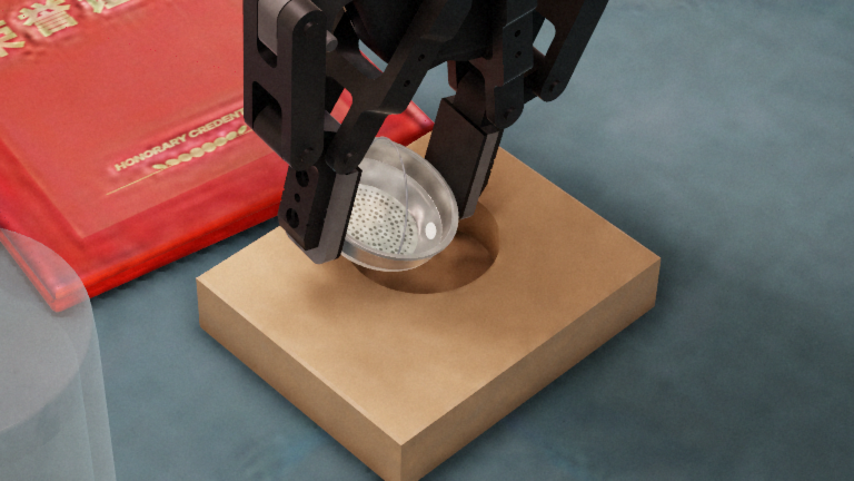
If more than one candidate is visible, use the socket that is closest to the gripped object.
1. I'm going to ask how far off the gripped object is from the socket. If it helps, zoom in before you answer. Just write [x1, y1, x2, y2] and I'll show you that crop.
[180, 40, 600, 460]
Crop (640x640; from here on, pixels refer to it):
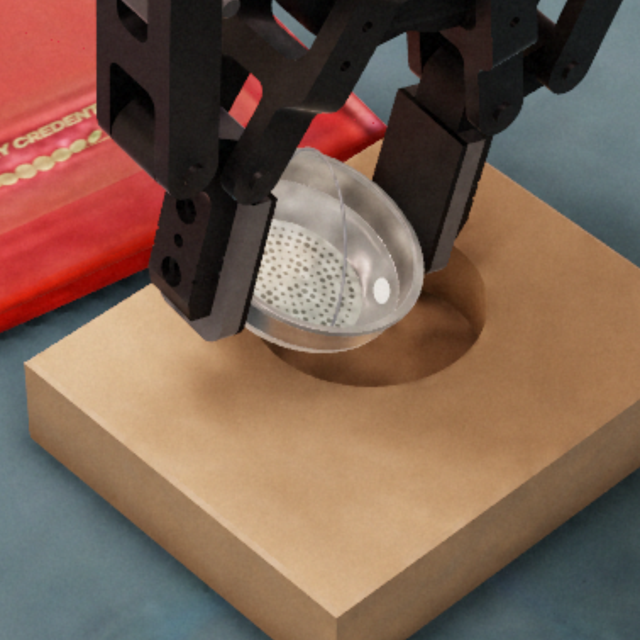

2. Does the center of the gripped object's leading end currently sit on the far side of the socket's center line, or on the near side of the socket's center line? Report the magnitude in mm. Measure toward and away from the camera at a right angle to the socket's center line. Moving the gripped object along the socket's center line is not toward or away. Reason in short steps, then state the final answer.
Lower end at [287, 281], socket at [368, 301]
Gap along the axis ≈ 9.1 mm
Pushed straight in, it lands at [287, 312]
Its miss has a component of 12.2 px to the near side
Scale that way ≈ 3.22 px/mm
Offset = 12.2 / 3.22 = 3.8 mm
Answer: 3.8 mm to the near side

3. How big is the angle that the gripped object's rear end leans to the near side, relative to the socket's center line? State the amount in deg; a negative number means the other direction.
4
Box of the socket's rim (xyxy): [248, 219, 488, 387]
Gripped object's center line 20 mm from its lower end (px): [320, 223]
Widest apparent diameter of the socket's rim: 239 px
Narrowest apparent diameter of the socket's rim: 167 px
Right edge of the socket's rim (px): [488, 302]
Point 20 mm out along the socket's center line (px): [370, 233]
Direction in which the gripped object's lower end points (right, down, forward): [-0.38, 0.61, 0.69]
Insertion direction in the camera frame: [-0.02, 0.72, 0.70]
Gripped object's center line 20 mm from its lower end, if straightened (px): [287, 213]
